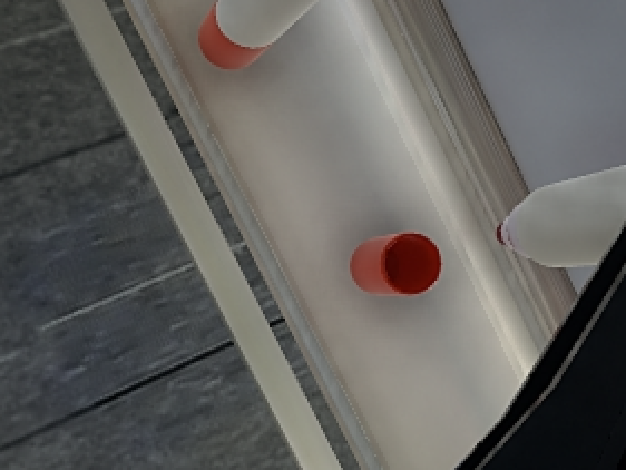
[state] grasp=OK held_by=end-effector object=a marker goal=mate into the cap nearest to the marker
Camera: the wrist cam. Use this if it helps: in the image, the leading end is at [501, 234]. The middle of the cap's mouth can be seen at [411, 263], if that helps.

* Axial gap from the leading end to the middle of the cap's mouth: 30.3 mm
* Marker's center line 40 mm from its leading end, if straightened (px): [620, 221]
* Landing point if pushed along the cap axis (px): [439, 241]
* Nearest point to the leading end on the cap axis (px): [469, 260]

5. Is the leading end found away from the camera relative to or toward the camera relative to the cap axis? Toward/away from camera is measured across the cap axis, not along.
Away

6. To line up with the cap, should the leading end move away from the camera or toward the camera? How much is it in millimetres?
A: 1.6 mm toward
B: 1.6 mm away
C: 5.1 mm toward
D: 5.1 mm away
C

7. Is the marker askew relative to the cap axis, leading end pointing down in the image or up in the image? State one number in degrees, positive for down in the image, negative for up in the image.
1
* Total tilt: 1 degree
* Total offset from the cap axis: 6.2 mm
